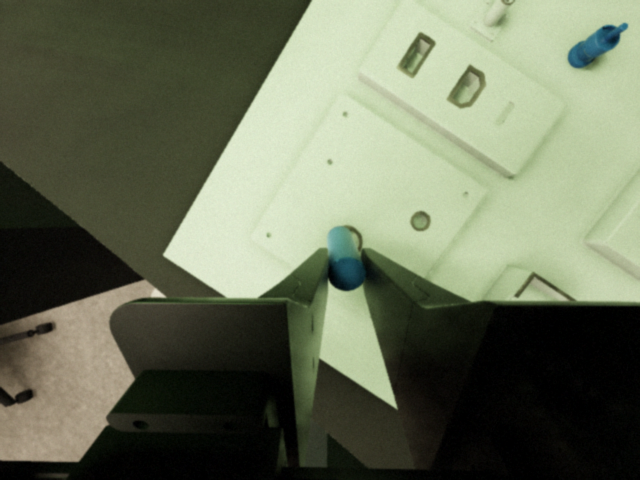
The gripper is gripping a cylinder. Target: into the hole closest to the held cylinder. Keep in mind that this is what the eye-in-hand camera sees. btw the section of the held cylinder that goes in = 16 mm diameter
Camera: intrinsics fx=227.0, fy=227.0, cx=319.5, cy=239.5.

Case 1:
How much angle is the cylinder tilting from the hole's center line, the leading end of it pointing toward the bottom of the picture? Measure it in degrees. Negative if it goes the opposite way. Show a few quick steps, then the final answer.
Leading end at x=339, y=238
30 mm back along its center line: x=343, y=256
If it were straight, that would be at x=341, y=242
The difference has a component of 14.1 px toward the bottom of the picture
At about 2.0 px/mm, that's 14.1 / 2.0 = 7.0 mm
Its tail end leans asin(7.0 / 30) = 13° that way, so its leading end points toward the top of the picture
Answer: -13

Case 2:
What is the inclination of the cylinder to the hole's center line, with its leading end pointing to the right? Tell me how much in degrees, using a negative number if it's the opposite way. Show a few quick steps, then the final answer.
Leading end at x=339, y=238
30 mm back along its center line: x=343, y=256
If it were straight, that would be at x=341, y=242
The difference has a component of 1.6 px to the right
At about 2.02 px/mm, that's 1.6 / 2.02 = 0.8 mm
Its tail end leans asin(0.8 / 30) = 2° that way, so its leading end points to the left
Answer: -2
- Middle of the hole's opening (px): x=345, y=242
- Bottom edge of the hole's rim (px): x=345, y=255
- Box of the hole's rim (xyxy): [332, 229, 359, 255]
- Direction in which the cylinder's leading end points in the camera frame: [0.02, -0.32, 0.95]
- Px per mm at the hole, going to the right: 1.5
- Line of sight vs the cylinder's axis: 18 degrees

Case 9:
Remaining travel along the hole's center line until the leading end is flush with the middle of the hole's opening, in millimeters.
Unclear from nearly end-on: probably 3 to 19 mm. A side view would help.
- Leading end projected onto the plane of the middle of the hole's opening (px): x=339, y=237
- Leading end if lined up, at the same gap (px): x=346, y=243
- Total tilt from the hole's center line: 14 degrees
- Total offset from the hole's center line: 5.5 mm
